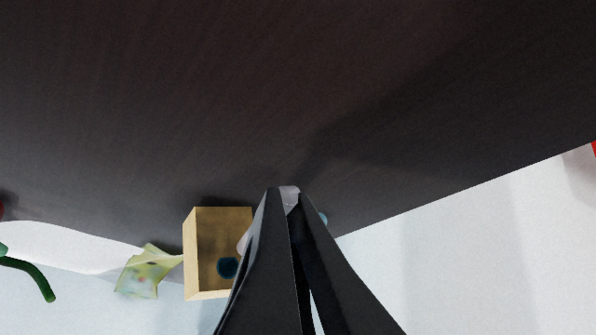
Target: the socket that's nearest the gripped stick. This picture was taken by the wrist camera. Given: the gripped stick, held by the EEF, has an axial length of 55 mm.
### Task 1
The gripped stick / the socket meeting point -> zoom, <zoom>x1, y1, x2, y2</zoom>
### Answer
<zoom>190, 220, 290, 320</zoom>
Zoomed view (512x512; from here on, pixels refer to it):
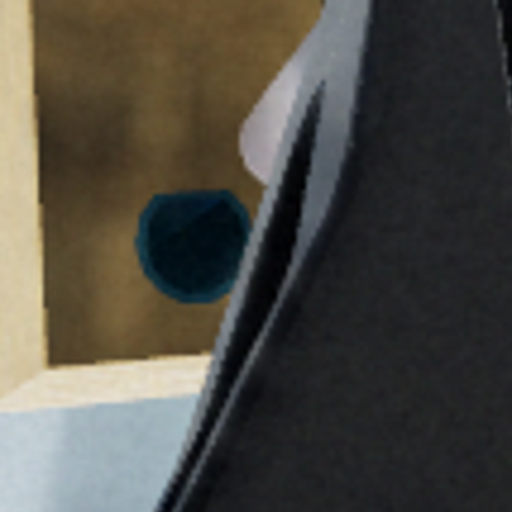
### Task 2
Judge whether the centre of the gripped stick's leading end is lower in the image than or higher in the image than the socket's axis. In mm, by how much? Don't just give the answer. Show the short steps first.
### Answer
Leading end at (286, 142), socket at (196, 240)
Gap along the axis ≈ 13.8 mm
Pushed straight in, it lands at (235, 180)
Its miss has a component of 64.2 px up in the image
Scale that way ≈ 11.7 px/mm
Offset = 64.2 / 11.7 = 5.5 mm
So: Higher, 5.5 mm
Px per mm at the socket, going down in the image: 11.9
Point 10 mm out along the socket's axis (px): (231, 216)
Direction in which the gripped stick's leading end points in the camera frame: [-0.34, 0.46, 0.82]
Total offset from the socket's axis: 6.3 mm
